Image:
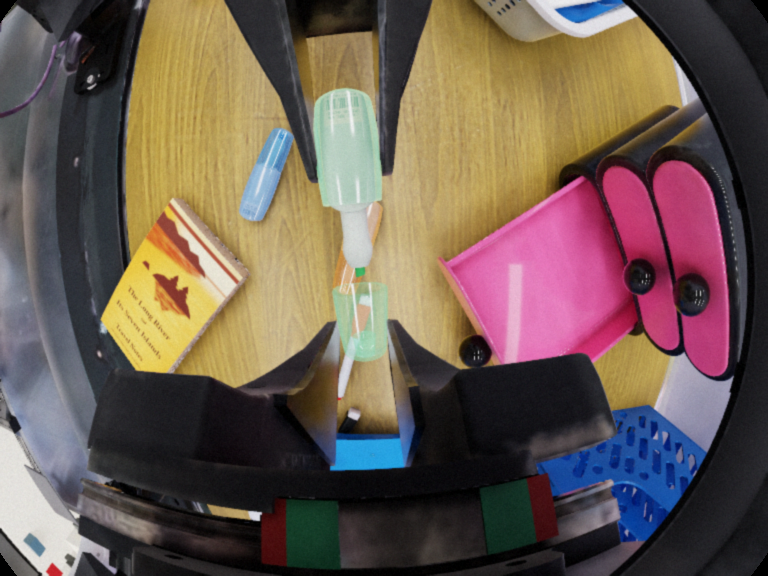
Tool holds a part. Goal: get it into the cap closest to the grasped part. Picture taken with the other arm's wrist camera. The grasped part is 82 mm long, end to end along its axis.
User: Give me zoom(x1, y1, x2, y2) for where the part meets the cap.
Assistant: zoom(310, 200, 430, 320)
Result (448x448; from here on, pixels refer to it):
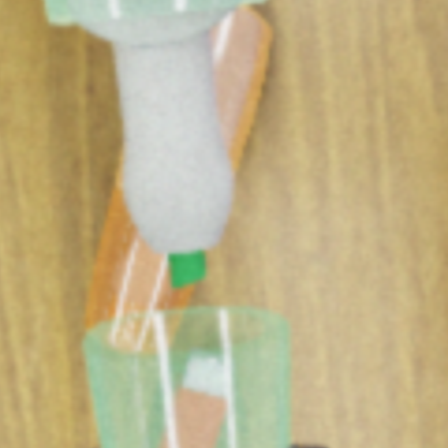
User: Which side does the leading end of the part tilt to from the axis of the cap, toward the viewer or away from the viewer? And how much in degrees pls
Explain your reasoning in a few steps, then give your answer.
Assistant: If it were straight, the part would be seen about 68° from end-on
It's seen about 72° from end-on
Its rear end leans 72 - 68 = 4° away from the viewer, so its leading end points toward the viewer
Answer: toward, 4°
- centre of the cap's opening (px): [186, 331]
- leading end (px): [189, 288]
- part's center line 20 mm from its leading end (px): [171, 124]
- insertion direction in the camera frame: [0.05, 0.91, 0.41]
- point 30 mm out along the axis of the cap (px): [166, 87]
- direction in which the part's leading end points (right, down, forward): [0.08, 0.93, 0.35]
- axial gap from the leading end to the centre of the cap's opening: 4.8 mm
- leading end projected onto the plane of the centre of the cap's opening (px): [192, 324]
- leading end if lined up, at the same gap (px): [183, 294]
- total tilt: 4°
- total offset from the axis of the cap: 2.2 mm
